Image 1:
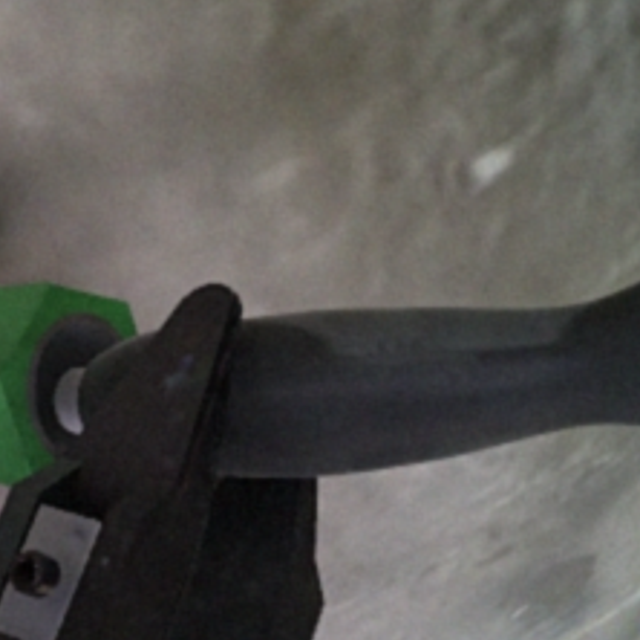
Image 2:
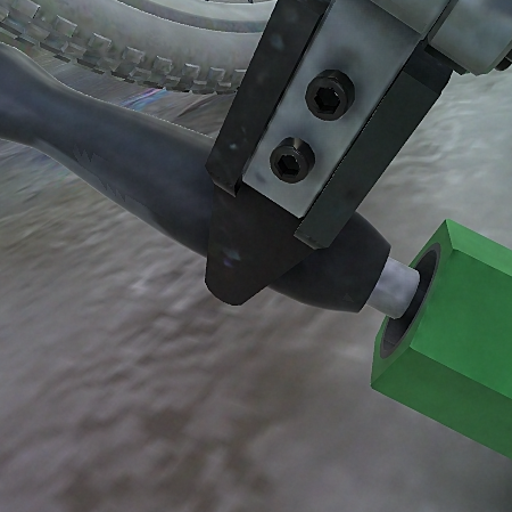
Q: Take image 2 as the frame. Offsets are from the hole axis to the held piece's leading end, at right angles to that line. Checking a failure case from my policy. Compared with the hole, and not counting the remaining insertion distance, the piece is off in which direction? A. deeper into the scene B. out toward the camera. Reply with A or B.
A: B
